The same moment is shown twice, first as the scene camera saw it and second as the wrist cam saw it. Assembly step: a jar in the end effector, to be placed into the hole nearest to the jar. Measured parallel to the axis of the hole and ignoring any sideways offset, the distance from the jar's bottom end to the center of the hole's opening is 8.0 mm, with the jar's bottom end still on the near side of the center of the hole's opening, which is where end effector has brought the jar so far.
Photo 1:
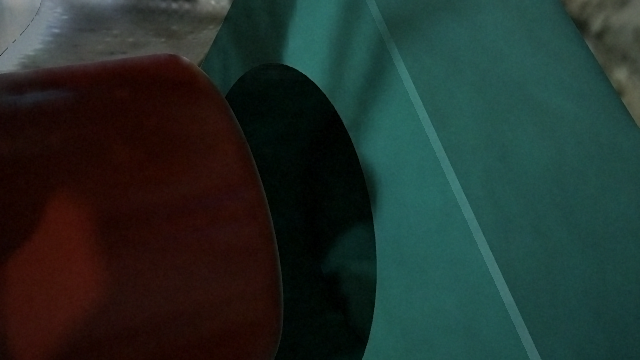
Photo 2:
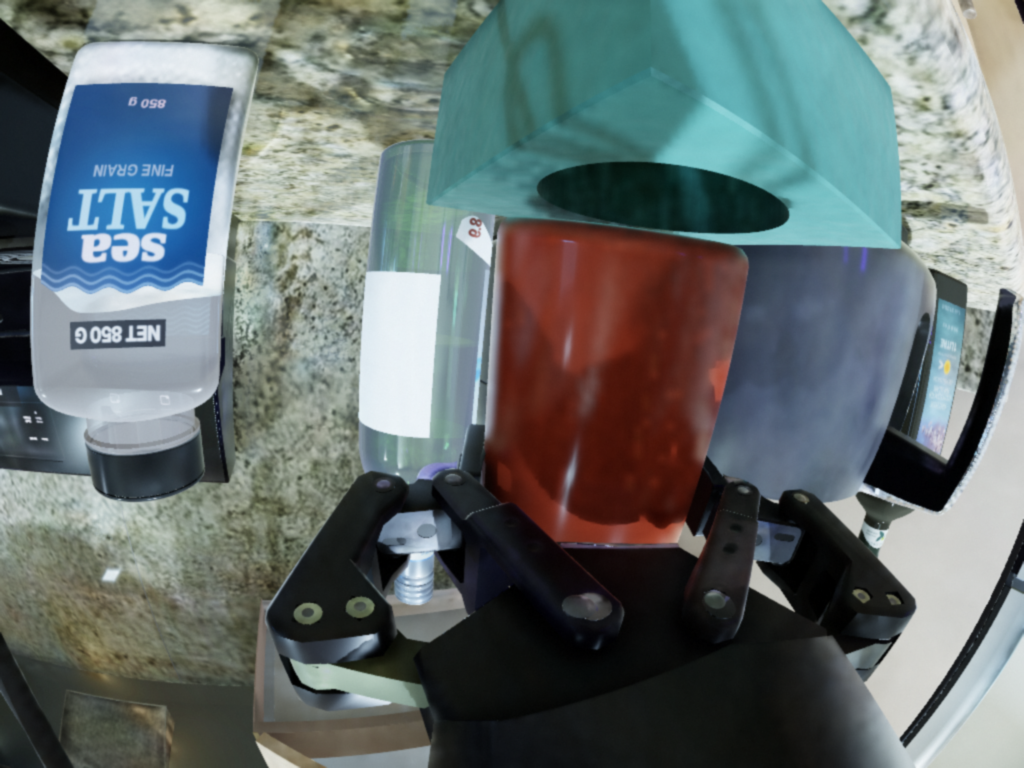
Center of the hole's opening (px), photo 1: (268, 235)
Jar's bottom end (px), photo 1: (214, 216)
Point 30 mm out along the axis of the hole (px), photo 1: (126, 254)
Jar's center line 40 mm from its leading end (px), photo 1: (14, 270)
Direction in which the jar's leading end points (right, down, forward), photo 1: [0.86, -0.23, 0.46]
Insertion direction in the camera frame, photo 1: [0.83, -0.06, 0.56]
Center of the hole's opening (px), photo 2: (662, 205)
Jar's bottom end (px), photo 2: (625, 227)
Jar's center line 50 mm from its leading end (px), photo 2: (603, 390)
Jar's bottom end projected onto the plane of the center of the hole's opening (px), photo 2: (627, 200)
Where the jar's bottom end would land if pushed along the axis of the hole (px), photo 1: (247, 213)
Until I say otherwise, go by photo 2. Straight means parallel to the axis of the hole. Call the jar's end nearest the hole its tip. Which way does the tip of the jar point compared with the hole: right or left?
Right
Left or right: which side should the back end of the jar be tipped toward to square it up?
Right
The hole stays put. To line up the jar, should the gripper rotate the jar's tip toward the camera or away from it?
Rotate the tip 11° away from the camera.
